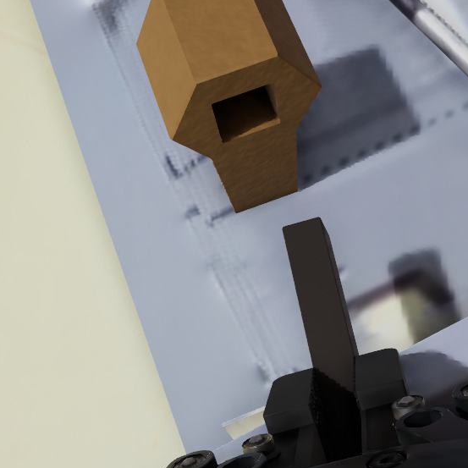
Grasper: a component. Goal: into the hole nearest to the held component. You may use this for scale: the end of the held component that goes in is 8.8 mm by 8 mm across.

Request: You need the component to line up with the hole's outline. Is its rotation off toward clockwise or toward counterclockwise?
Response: It's off toward counterclockwise.
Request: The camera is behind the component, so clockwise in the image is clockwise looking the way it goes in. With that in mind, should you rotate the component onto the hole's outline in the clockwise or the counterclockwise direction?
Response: Rotate it in the clockwise direction.
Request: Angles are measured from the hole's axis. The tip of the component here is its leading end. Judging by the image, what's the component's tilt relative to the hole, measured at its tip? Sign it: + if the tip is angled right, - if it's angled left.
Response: 9°
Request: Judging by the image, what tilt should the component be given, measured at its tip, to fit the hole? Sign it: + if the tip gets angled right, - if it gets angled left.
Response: -9°
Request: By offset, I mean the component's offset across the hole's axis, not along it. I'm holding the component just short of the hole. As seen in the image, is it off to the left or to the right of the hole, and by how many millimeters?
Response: To the right, 1.9 mm
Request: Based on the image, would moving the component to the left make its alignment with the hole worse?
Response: No
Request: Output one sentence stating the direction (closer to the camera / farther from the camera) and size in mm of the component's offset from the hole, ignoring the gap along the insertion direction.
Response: The component is 2.5 mm farther from the camera.
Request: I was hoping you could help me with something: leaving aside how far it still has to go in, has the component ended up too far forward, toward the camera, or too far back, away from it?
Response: back
